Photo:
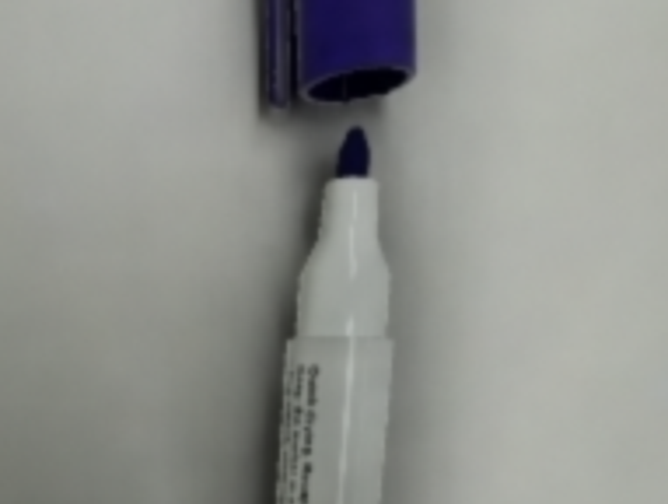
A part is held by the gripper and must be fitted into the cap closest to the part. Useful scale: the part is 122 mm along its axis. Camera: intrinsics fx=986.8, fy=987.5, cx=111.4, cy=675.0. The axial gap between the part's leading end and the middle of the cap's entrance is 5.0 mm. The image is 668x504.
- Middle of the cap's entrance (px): (357, 85)
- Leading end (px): (356, 126)
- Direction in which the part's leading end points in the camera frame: [0.03, -0.98, -0.20]
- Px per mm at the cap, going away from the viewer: 2.2
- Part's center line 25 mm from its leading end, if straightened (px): (361, 317)
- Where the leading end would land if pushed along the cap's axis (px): (355, 86)
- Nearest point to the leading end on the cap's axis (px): (358, 125)
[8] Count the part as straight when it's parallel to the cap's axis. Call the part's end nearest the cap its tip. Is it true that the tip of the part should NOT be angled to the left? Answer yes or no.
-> no
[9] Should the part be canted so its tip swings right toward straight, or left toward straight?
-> Left
